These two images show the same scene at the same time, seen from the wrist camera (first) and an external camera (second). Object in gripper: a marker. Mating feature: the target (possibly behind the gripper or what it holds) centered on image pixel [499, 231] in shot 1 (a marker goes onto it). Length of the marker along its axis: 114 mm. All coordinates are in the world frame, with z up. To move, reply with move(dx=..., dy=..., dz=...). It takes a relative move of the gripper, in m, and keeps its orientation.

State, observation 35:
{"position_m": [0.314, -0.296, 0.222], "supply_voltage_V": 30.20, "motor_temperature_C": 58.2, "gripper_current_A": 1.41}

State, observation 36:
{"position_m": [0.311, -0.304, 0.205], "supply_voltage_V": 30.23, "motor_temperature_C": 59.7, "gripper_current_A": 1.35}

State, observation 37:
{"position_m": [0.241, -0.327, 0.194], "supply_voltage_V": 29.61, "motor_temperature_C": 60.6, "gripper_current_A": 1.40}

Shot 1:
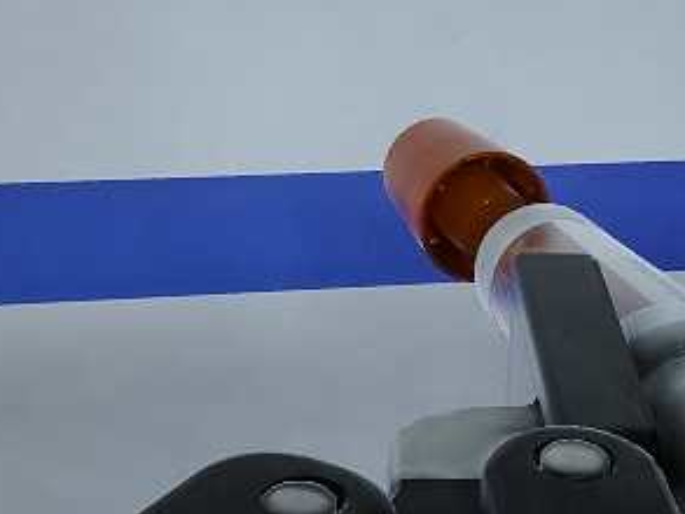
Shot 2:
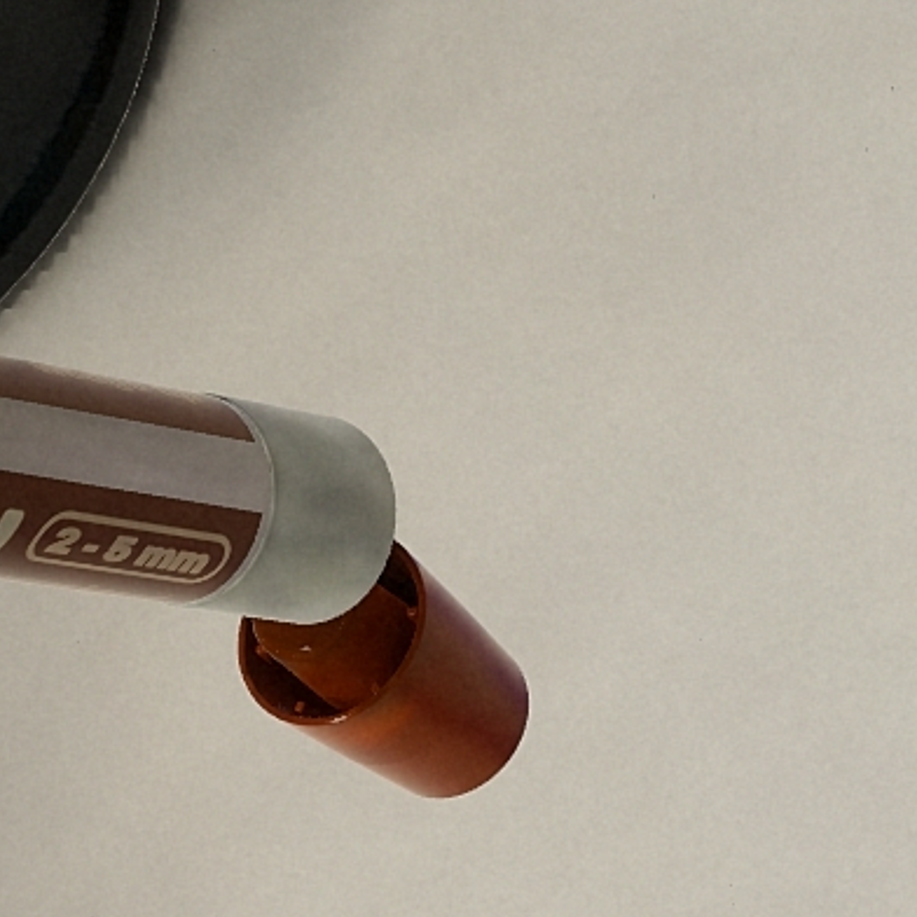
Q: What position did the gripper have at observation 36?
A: [0.311, -0.304, 0.205]

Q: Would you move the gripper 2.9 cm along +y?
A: move(dx=0.000, dy=0.029, dz=0.000)

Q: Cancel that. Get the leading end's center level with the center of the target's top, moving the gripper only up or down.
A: move(dx=0.000, dy=0.000, dz=-0.004)
